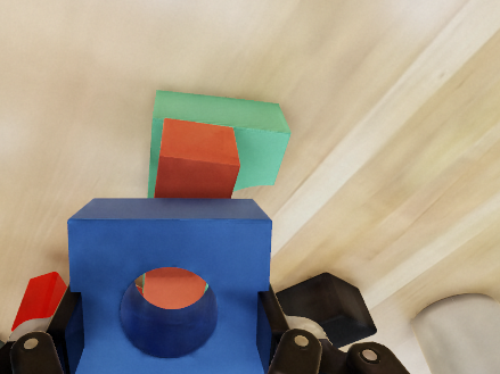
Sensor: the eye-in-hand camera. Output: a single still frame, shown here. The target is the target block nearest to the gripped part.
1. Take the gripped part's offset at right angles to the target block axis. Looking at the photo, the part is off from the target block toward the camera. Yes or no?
Yes

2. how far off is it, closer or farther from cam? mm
closer, 22 mm

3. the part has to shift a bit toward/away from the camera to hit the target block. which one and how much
away, 22 mm

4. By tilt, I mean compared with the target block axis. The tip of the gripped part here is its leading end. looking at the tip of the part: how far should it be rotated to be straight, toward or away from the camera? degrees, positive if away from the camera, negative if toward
-27°

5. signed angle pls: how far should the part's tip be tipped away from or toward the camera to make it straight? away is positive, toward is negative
-27°

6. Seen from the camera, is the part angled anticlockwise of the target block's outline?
Yes

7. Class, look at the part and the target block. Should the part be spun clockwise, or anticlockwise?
clockwise

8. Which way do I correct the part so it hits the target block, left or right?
right

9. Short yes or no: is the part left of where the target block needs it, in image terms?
Yes

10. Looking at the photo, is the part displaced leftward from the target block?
Yes
